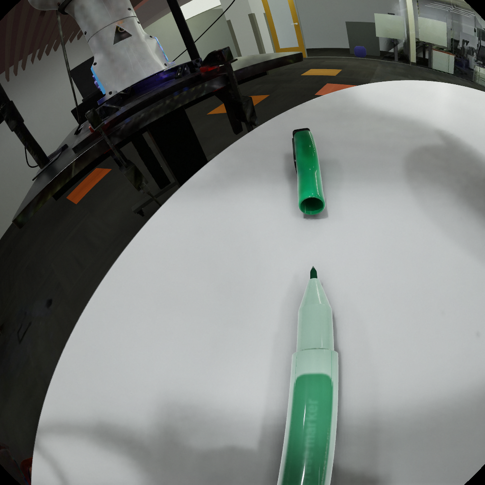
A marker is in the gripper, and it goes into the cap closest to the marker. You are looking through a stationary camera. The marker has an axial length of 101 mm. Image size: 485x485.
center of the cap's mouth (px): [311, 206]
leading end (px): [313, 265]
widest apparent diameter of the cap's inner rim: 23 px
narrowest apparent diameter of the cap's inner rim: 16 px
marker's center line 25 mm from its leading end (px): [315, 355]
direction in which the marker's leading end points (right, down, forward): [0.14, -0.73, 0.66]
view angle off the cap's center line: 46°
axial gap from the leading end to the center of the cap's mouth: 29.7 mm
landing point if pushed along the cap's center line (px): [307, 192]

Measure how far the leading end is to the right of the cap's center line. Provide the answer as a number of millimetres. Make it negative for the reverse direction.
-1.0

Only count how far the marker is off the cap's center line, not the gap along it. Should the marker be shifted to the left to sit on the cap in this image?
No

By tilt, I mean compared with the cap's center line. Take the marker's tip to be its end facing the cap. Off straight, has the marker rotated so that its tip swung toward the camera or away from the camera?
Away from the camera

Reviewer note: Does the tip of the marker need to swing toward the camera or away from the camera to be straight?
The tip needs to swing 7° toward the camera.

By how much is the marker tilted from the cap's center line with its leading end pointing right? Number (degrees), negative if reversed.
-1

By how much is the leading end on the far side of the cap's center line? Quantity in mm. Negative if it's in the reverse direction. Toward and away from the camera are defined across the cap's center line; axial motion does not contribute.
-7.1
